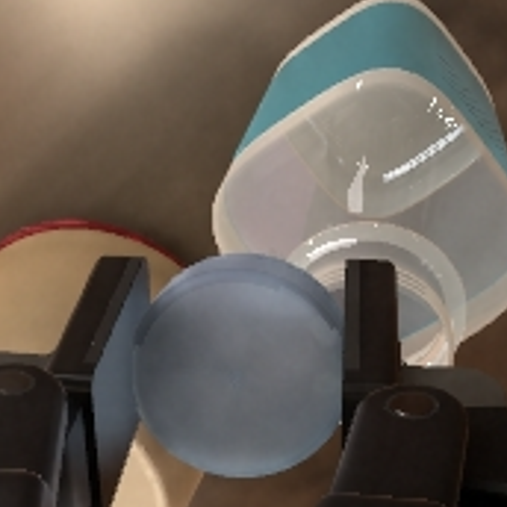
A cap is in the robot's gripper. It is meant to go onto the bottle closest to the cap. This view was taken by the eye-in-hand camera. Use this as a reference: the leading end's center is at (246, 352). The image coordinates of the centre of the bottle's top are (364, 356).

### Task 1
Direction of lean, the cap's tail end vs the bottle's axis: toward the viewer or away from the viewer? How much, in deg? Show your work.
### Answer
Leading end at (246, 352)
10 mm back along its center line: (240, 368)
If it were straight, that would be at (237, 384)
The difference has a component of 15.6 px toward the viewer
At about 6.0 px/mm, that's 15.6 / 6.0 = 2.6 mm
Its tail end leans asin(2.6 / 10) = 15° that way, so its leading end points away from the viewer
Answer: Toward, 15°
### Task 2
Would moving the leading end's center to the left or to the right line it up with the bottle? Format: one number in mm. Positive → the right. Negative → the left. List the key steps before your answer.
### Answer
Leading end at (246, 352), bottle at (364, 356)
Gap along the axis ≈ 5.1 mm
Pushed straight on, it lands at (251, 337)
Its miss has a component of 115.4 px to the left
Scale that way ≈ 6.66 px/mm
Offset = 115.4 / 6.66 = 17.3 mm
Answer: 17.3
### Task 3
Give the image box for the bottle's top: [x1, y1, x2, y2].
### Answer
[275, 278, 453, 430]
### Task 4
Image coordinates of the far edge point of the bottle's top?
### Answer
(349, 429)
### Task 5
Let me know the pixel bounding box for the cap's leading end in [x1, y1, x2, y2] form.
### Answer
[142, 252, 351, 449]
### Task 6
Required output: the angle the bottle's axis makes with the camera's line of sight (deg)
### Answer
28°
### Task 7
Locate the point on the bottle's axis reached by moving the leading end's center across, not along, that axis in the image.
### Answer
(363, 372)
